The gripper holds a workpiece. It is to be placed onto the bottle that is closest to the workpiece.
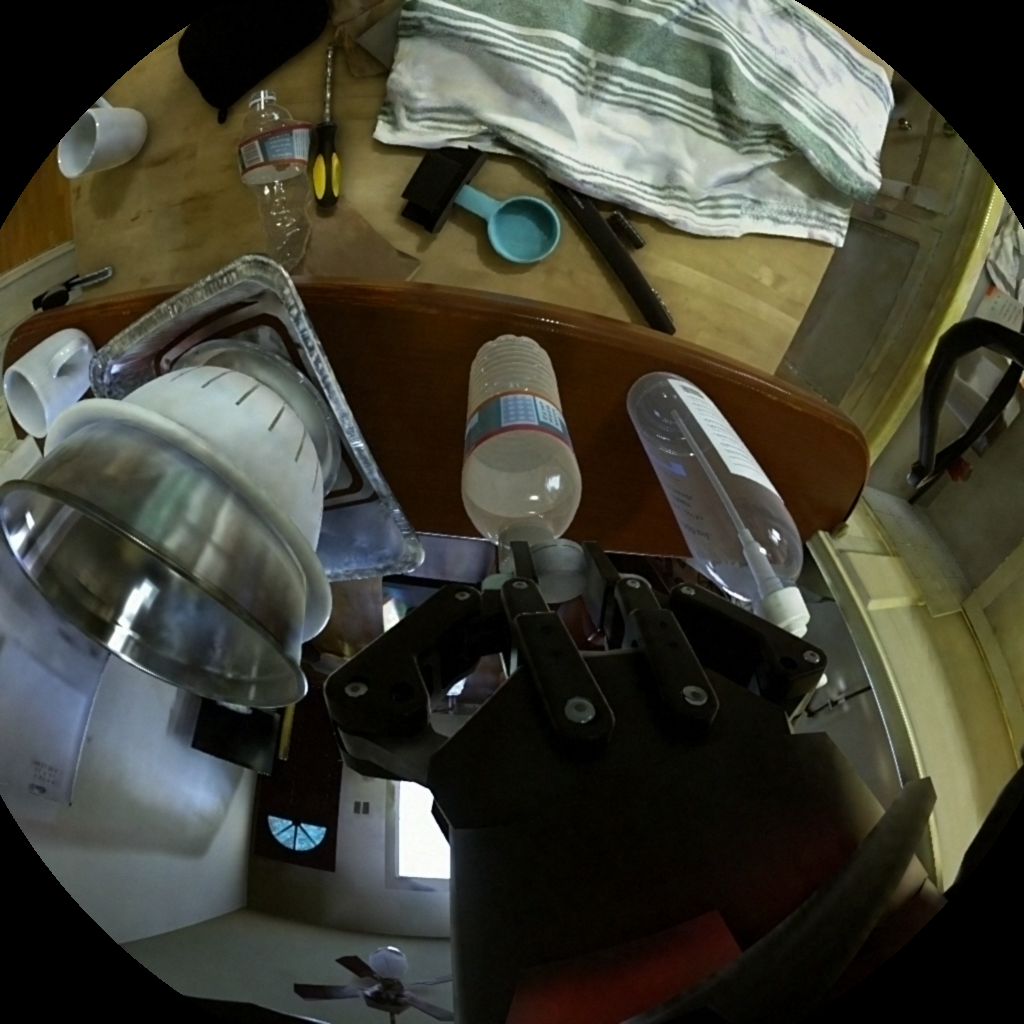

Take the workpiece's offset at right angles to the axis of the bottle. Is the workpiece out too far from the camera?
No

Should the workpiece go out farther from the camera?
Yes

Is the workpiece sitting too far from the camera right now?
No

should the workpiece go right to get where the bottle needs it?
no

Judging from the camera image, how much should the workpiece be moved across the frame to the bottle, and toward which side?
11 mm toward the left
